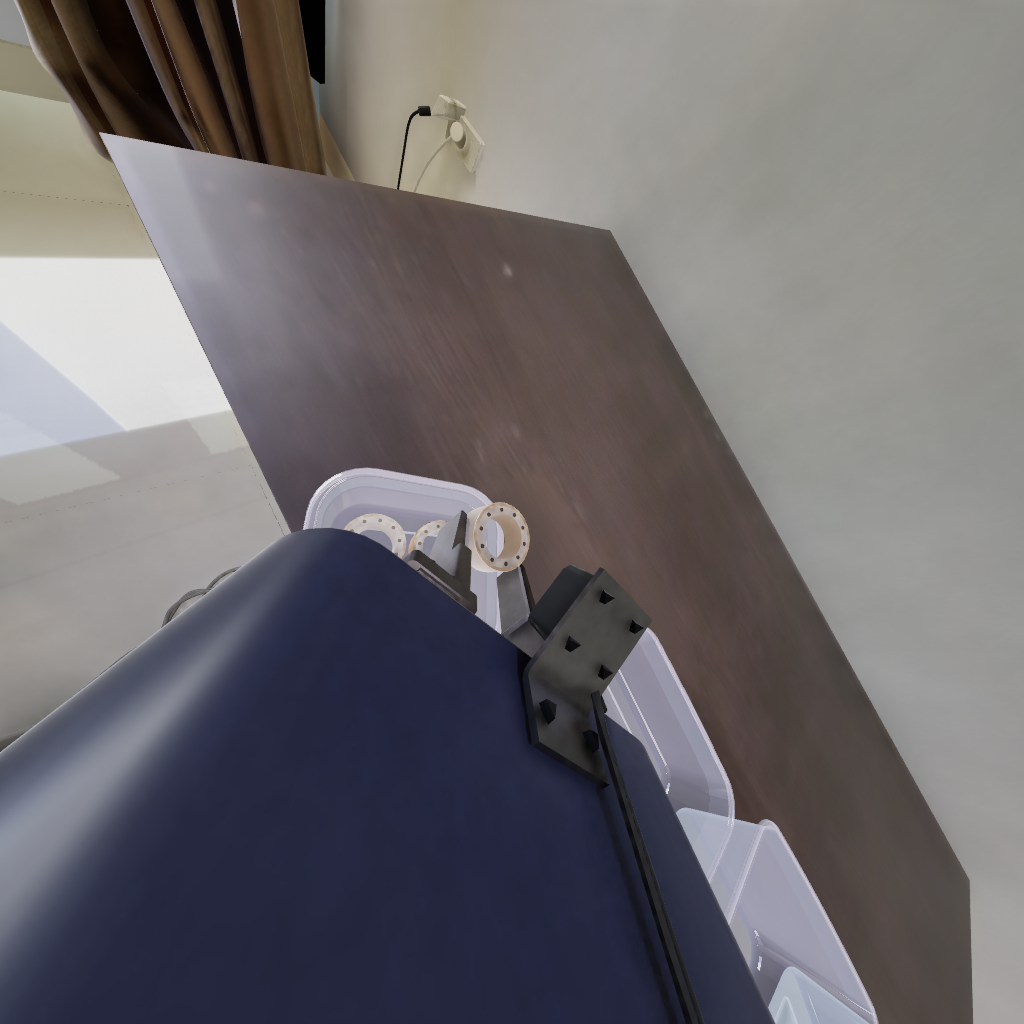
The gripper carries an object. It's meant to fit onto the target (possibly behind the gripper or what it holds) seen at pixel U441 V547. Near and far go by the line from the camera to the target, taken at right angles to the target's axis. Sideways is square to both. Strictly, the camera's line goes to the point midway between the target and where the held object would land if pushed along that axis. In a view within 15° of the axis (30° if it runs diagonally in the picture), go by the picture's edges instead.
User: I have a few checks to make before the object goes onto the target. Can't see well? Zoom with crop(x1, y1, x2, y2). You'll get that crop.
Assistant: crop(380, 460, 560, 640)
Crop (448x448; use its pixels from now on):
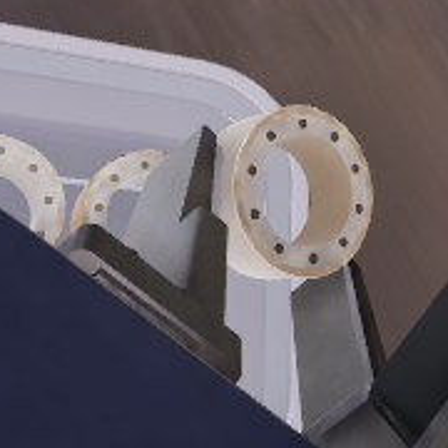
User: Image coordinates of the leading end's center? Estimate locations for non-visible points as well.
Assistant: [266, 196]
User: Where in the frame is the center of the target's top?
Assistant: [153, 217]
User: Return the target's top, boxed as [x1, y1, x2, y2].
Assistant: [81, 149, 219, 287]
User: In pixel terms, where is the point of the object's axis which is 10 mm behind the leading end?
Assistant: [289, 193]
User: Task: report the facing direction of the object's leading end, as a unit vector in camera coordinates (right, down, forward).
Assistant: [-0.61, 0.16, 0.78]
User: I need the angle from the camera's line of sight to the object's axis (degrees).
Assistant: 33
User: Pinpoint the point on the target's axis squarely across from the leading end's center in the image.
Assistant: [202, 183]
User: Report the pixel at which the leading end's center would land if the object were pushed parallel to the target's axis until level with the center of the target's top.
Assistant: [208, 227]
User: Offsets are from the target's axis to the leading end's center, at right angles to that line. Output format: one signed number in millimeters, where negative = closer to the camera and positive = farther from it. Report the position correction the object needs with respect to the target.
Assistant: -13.1
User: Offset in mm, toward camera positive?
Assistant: -13.1 mm
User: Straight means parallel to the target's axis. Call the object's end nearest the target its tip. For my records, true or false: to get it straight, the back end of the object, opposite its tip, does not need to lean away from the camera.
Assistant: True
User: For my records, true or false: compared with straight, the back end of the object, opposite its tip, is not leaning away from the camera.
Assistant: False
